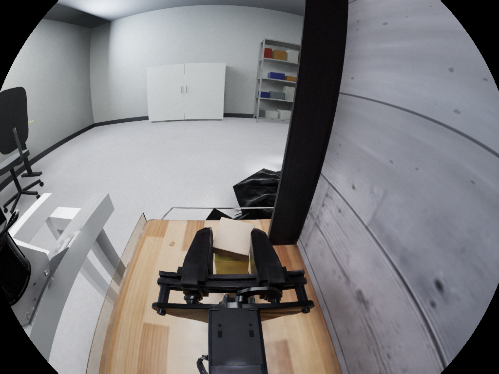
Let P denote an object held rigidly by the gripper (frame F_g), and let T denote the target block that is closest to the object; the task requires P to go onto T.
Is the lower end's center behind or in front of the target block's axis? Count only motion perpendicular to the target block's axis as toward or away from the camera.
Behind
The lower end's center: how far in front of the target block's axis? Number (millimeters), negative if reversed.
-2.3
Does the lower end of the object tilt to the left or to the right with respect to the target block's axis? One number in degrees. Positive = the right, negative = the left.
-0.9
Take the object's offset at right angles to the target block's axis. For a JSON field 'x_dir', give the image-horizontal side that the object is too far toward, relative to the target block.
right
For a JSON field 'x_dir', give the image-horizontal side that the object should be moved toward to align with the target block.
left
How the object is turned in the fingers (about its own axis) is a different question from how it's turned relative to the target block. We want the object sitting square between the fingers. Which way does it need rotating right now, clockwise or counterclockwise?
It needs rotating counterclockwise, by 14.4°.
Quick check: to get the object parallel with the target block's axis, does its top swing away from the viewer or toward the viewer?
Away
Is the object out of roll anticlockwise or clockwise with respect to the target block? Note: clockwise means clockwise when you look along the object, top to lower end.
Clockwise
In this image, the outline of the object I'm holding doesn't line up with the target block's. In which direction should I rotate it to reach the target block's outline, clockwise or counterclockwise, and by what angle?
Counterclockwise, 14.9°.
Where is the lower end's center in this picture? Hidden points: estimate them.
(233, 242)
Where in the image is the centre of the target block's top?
(231, 248)
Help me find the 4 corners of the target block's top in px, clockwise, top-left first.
(215, 236), (247, 236), (249, 260), (214, 260)
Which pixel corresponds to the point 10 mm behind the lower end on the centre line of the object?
(233, 237)
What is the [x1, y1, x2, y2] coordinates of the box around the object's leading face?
[212, 224, 253, 261]
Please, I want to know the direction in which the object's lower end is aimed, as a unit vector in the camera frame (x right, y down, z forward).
[-0.10, 0.66, 0.74]
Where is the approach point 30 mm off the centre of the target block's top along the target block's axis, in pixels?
(232, 223)
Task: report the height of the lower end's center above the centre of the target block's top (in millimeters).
5.5
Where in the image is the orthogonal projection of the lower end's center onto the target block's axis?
(231, 244)
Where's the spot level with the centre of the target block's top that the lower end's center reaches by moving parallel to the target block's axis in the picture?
(233, 246)
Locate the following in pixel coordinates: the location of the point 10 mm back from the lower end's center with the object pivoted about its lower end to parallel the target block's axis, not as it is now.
(233, 234)
